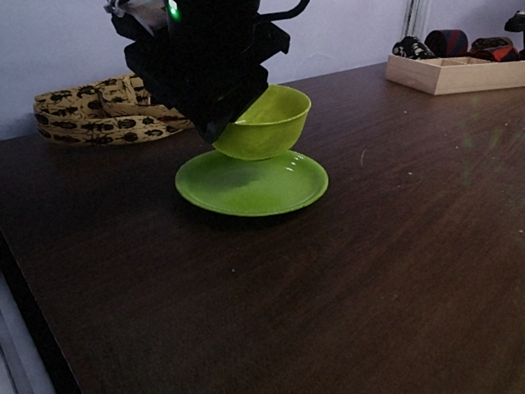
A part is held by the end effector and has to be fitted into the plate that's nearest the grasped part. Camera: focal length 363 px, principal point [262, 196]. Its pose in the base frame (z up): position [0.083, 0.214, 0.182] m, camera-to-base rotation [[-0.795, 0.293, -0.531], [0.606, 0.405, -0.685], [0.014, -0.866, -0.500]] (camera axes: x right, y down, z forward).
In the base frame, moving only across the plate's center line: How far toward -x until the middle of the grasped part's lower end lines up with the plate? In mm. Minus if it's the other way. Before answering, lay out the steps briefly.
Move to the right ≈ -1.4 mm, along [-0.81, 0.59, 0.00]
Move further from the camera ≈ -24.2 mm, along [-0.59, -0.81, 0.00]
x: -1.4 × -0.81 + -24.2 × -0.59 = 15.4 mm
=> -15.4
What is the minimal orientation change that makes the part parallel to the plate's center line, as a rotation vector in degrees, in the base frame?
[3, -3, 0]
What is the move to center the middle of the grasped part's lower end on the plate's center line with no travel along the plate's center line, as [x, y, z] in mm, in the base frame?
[15.4, 18.8, 0.0]
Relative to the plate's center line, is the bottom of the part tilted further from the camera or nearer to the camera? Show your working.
If it were straight, the part would be seen about 68° from end-on
It's seen about 63° from end-on
Its top leans 68 - 63 = 5° nearer to the camera, so its bottom points further from the camera
=> Further
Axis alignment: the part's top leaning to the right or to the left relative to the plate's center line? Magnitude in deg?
1 degree left
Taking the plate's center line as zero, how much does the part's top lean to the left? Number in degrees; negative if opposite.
1
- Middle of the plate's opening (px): [252, 174]
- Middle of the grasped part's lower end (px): [253, 148]
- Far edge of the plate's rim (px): [252, 147]
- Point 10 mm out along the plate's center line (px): [252, 165]
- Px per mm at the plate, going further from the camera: 0.4
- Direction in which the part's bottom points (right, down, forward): [0.00, 0.82, 0.57]
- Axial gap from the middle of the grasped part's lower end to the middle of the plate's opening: 17.6 mm
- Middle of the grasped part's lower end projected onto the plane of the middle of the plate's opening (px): [253, 164]
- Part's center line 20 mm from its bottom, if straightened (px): [253, 130]
